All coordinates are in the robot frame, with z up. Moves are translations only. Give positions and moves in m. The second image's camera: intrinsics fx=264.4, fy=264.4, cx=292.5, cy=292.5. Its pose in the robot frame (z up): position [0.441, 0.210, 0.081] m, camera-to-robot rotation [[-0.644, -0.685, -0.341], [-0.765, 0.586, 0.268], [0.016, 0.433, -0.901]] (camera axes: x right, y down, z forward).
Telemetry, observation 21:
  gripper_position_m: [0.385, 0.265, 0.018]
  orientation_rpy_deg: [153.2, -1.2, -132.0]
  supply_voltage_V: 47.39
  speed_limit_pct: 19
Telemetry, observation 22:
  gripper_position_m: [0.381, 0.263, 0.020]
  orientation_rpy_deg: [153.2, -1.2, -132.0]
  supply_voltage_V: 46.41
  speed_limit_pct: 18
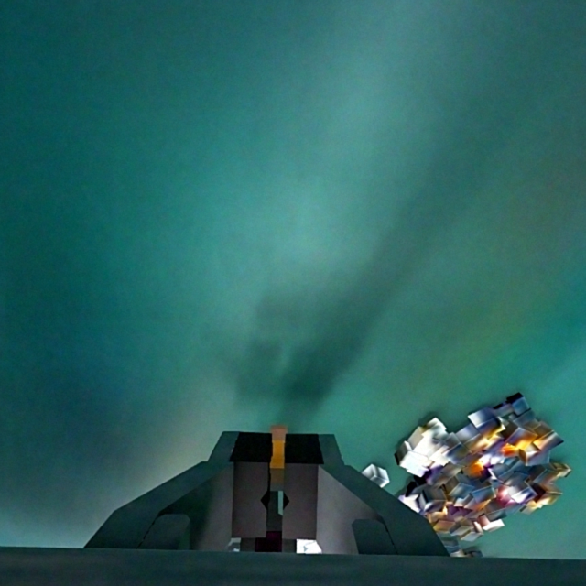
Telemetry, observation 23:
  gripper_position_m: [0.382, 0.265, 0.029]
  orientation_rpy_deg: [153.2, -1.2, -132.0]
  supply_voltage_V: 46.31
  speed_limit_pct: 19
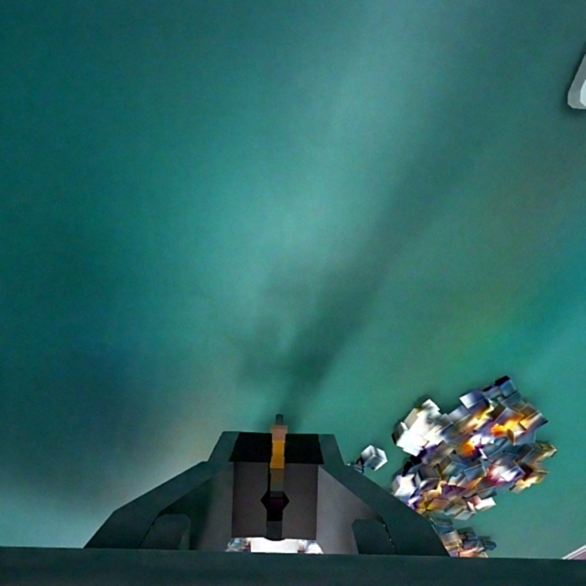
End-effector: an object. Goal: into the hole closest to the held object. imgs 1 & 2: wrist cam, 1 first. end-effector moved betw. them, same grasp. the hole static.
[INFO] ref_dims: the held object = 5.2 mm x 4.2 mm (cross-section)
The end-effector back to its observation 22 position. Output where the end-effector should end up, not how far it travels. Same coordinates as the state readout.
[0.381, 0.263, 0.020]
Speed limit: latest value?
19%
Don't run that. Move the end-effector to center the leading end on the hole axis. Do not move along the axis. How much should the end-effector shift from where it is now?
[0.000, 0.000, 0.000]
